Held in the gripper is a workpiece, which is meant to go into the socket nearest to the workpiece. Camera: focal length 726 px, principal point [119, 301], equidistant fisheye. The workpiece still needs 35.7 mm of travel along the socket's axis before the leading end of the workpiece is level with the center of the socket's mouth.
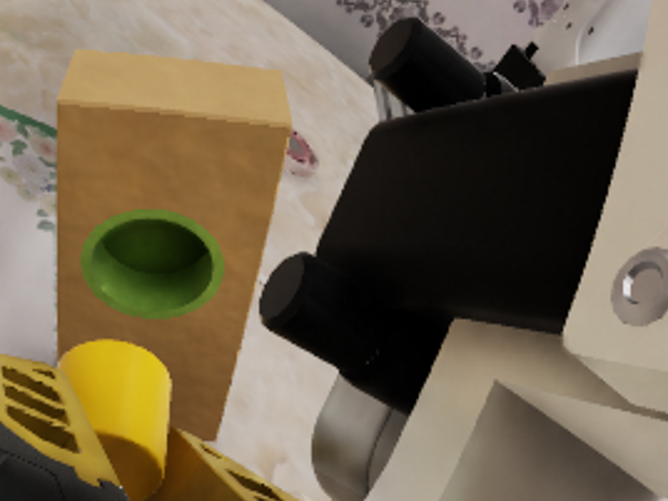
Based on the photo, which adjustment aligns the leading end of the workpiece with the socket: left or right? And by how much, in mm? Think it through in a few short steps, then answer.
Leading end at [112, 382], socket at [152, 267]
Gap along the axis ≈ 35.7 mm
Pushed straight in, it lands at [127, 273]
Its miss has a component of 23.6 px left
Scale that way ≈ 4.0 px/mm
Offset = 23.6 / 4.0 = 5.9 mm
Answer: Right, 5.9 mm

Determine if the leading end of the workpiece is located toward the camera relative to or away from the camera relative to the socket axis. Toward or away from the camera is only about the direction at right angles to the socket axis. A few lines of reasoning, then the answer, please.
Leading end at [112, 382], socket at [152, 267]
Gap along the axis ≈ 35.7 mm
Pushed straight in, it lands at [127, 273]
Its miss has a component of 9.3 px away from the camera
Scale that way ≈ 3.01 px/mm
Offset = 9.3 / 3.01 = 3.1 mm
Answer: Away
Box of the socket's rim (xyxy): [91, 218, 212, 311]
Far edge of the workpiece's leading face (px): [108, 419]
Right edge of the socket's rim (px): [212, 274]
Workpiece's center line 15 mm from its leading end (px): [104, 435]
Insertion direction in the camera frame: [0.10, -0.68, 0.72]
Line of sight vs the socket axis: 41 degrees
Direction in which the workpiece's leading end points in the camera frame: [0.10, -0.64, 0.77]
